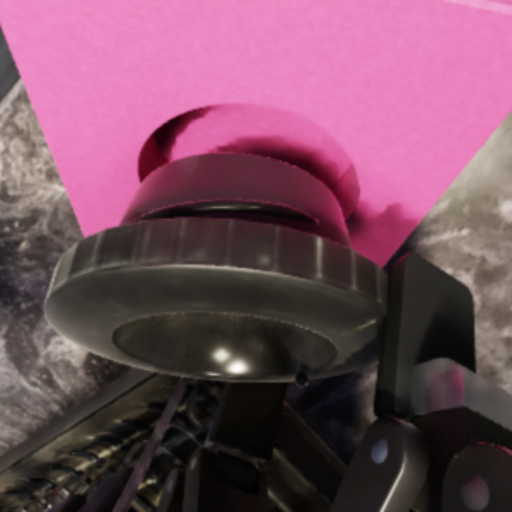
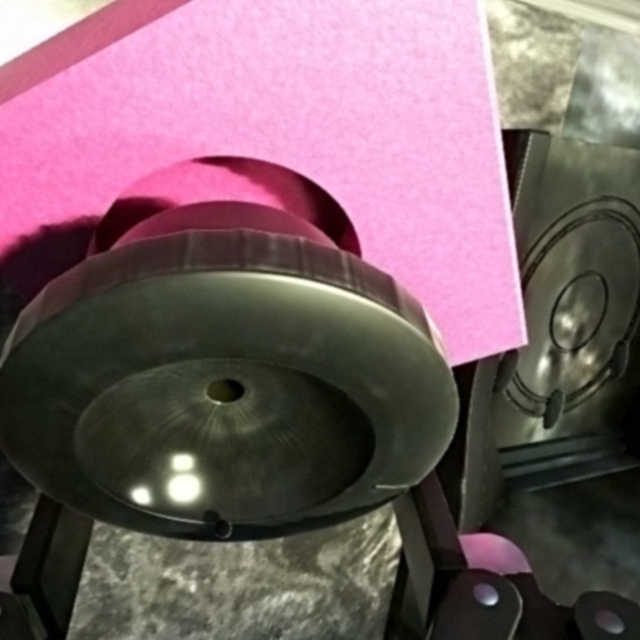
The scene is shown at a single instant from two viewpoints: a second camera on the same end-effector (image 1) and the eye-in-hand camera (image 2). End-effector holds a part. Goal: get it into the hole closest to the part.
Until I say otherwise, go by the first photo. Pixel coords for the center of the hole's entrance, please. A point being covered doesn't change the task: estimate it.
x=250, y=191

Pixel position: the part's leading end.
x=240, y=220

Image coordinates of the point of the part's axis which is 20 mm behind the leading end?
x=234, y=277

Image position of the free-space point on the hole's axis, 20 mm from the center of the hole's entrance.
x=245, y=242

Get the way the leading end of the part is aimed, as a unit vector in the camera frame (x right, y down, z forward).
[0.04, -0.87, 0.50]

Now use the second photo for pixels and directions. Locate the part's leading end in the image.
x=224, y=310

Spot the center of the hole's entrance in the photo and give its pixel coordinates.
x=221, y=285

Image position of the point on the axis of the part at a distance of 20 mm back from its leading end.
x=225, y=372

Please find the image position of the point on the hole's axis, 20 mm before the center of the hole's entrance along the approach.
x=223, y=338

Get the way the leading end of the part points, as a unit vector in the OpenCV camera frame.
[-0.01, -0.75, 0.67]

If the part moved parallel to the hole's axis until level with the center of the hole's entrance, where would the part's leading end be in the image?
x=223, y=276

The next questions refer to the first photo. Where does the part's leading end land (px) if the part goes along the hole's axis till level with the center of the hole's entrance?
x=243, y=187

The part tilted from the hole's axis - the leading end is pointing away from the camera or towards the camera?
towards

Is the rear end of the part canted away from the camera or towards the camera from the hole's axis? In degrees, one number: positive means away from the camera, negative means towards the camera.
2

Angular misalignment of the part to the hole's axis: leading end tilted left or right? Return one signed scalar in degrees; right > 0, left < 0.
0

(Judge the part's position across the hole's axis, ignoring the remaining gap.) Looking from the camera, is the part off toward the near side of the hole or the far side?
Near side

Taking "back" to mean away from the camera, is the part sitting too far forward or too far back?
too far forward
